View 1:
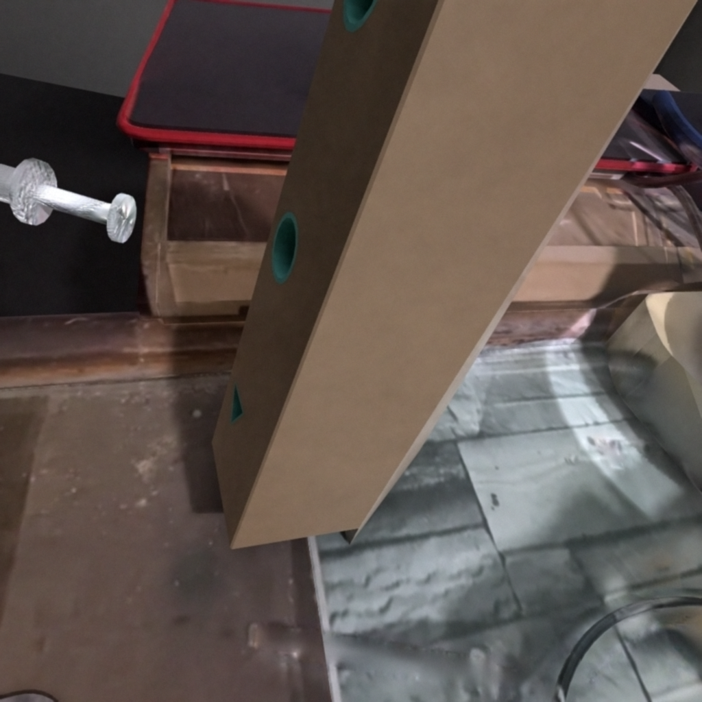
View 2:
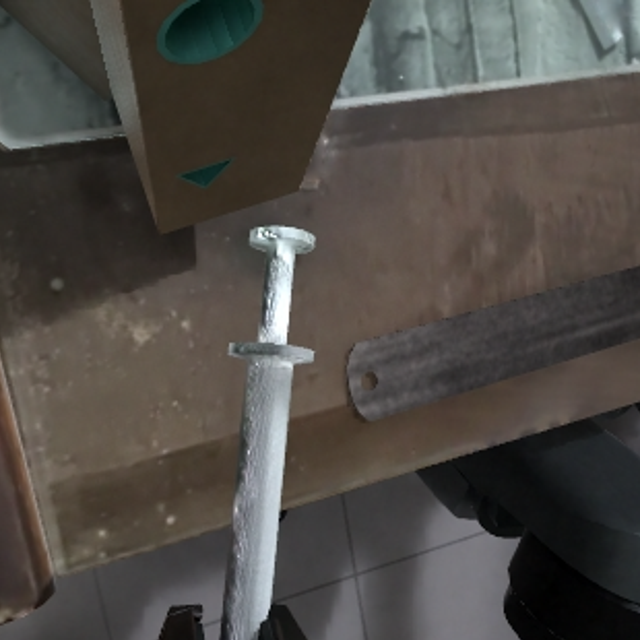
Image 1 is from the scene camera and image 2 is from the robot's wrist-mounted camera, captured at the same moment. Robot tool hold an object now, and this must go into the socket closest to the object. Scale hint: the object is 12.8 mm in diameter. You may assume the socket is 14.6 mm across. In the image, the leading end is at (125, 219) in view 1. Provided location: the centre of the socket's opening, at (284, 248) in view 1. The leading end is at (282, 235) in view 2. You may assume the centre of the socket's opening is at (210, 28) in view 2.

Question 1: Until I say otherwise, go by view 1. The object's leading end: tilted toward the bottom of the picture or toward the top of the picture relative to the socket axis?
Down
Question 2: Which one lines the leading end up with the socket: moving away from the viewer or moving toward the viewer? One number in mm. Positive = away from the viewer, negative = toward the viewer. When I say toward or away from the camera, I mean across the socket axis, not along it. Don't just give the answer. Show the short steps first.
View 1: leading end at (125, 219), socket at (284, 248)
View 2: leading end at (282, 235), socket at (210, 28)
Let g be the gap along the axis, d the offset away from view 1's camera, and s the offset downward in view 1
s ≈ 0.0 mm
In view 1 it looks 32.8 mm out along the axis: 0.94 g + 0.34 d = 32.8
In view 2 it looks 0.0 mm across the axis (right is positive): -0.98 d + 0.2 s = 0.0
Solving: g = 34.9 mm, d = 0.0 mm
So: 0.0
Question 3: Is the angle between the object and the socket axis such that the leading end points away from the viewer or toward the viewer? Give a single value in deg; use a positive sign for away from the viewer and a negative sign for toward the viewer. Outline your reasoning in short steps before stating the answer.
If it were straight, the object would be seen about 88° from end-on
It's seen about 112° from end-on
Its back end leans 112 - 88 = 24° away from the viewer, so its leading end points toward the viewer
So: -24
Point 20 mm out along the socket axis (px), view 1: (200, 232)
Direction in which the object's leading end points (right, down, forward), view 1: [0.96, 0.26, 0.14]
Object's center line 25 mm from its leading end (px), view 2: (266, 399)
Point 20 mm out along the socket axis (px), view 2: (251, 146)
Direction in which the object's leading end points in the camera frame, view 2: [0.10, -0.99, 0.03]
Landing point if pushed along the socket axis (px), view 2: (209, 28)
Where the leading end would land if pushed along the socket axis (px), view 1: (283, 248)
